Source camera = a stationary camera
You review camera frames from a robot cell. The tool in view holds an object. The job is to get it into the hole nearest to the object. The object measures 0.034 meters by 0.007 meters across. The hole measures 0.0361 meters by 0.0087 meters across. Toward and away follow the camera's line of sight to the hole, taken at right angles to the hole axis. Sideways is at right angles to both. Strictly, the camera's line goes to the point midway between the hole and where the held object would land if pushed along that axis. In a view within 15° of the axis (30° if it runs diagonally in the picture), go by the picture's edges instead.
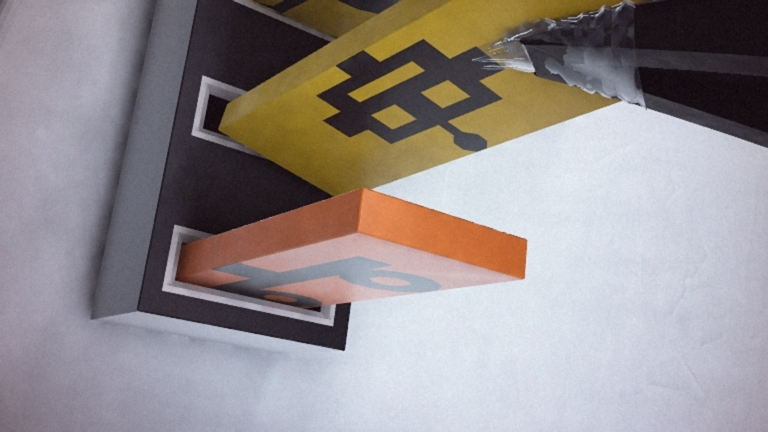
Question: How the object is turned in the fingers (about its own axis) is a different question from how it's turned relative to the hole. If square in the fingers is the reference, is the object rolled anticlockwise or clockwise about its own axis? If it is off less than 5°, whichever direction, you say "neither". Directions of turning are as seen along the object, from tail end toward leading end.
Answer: clockwise
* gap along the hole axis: 0.0045 m
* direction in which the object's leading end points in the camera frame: [-0.63, 0.19, 0.75]
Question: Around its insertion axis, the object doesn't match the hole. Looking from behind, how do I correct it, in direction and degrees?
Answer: Counter-clockwise by 11°
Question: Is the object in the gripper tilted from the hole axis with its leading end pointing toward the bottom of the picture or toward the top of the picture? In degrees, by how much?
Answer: 0°
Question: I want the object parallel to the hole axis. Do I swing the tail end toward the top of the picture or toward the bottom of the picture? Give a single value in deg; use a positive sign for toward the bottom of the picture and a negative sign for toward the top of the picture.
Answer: 0
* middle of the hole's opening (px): (280, 133)
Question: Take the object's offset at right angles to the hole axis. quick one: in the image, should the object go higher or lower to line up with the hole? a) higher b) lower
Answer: a
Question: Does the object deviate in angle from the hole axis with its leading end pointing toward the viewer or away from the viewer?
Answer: toward
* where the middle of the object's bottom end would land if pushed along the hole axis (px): (276, 158)
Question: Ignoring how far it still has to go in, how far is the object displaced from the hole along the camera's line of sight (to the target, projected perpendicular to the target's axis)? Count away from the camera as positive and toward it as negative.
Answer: -3.9 mm
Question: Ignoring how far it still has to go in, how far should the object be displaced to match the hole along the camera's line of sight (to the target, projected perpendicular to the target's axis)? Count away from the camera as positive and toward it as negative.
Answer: +3.9 mm
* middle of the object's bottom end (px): (285, 154)
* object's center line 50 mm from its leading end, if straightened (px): (423, 93)
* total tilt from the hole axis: 5°
